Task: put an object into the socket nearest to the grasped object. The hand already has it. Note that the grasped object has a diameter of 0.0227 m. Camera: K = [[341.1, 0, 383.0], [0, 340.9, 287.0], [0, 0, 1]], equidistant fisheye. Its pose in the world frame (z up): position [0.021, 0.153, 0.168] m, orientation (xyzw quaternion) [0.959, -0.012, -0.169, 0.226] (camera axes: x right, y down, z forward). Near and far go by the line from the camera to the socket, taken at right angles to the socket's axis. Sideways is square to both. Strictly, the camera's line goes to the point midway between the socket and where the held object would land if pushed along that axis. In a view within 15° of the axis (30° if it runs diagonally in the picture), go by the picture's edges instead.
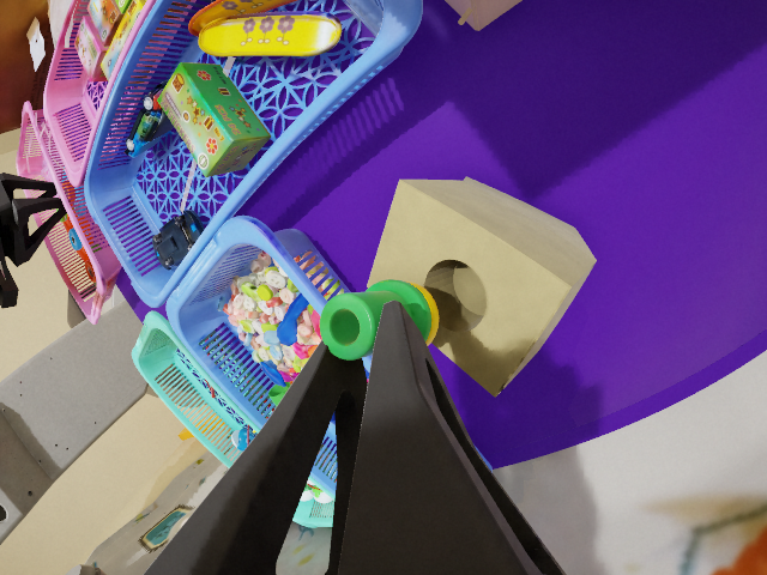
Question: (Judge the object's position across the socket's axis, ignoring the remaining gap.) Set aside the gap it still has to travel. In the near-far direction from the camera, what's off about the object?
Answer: It's too far from the camera.

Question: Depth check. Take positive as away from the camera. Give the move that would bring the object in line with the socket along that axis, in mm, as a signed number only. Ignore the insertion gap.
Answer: -6.7

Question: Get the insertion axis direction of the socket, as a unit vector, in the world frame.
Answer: [0.42, -0.15, -0.89]

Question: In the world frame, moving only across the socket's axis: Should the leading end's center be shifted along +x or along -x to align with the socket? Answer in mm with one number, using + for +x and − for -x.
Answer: 5.3

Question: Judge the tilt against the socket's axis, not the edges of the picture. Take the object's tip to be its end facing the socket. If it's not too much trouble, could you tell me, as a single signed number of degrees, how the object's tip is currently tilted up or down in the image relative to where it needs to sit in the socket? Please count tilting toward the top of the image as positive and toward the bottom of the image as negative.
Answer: -6°

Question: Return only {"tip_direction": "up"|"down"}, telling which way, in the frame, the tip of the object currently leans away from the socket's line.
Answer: {"tip_direction": "down"}
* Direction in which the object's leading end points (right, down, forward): [0.49, 0.01, 0.87]

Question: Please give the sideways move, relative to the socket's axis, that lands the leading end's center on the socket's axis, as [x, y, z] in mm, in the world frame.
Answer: [5.3, 3.6, 1.9]
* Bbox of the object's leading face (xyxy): [373, 281, 439, 354]
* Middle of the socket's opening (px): (453, 296)
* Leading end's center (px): (404, 318)
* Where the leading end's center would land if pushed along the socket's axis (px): (438, 302)

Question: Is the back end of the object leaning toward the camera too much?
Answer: Yes

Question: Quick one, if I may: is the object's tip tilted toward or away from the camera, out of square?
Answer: Away
